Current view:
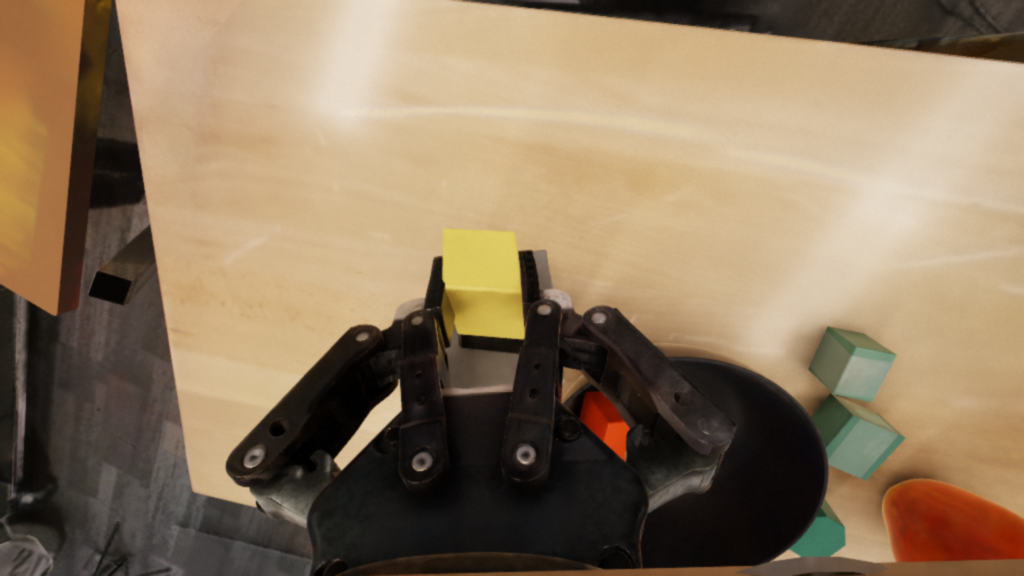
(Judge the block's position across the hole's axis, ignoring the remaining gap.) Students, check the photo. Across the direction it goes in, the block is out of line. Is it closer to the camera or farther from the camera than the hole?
Farther

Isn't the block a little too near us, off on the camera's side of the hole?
No

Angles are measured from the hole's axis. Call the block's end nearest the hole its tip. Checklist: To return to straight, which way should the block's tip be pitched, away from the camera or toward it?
The tip should be pitched 11° away from the camera.

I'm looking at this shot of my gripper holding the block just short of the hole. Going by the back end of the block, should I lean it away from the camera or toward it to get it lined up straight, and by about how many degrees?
Toward the camera, 11°

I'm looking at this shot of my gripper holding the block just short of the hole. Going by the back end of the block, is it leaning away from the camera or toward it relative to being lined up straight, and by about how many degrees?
Away from the camera, 11°
